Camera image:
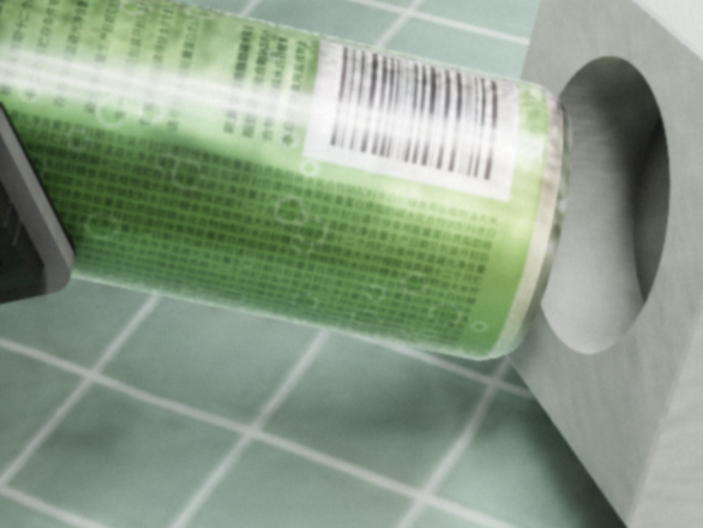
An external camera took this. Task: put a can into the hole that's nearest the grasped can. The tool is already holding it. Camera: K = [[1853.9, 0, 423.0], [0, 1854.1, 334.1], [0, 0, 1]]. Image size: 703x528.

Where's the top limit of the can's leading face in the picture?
[562, 100]
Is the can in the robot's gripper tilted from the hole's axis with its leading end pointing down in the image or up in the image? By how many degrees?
down, 7.9 degrees
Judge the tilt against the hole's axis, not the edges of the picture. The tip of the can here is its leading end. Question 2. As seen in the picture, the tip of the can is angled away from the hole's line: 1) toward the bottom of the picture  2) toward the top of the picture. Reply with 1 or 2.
1
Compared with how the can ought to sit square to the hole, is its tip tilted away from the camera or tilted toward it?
Toward it
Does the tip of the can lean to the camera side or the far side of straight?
It leans to the camera side, by 14.1°.
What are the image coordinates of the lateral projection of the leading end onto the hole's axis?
[556, 202]
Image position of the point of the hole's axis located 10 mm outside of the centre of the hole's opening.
[549, 201]
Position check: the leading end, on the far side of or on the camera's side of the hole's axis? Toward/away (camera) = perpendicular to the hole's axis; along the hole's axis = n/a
far side
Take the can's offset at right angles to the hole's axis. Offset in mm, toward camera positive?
-9 mm
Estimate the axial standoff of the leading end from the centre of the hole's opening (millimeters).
8 mm
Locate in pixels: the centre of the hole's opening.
[594, 205]
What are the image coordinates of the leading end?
[534, 228]
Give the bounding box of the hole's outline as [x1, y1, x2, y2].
[528, 56, 670, 353]
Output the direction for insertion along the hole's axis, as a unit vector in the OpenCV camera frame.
[0.92, 0.04, 0.39]
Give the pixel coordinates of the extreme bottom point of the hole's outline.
[582, 353]
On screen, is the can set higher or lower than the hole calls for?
lower
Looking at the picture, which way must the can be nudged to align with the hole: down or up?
Up
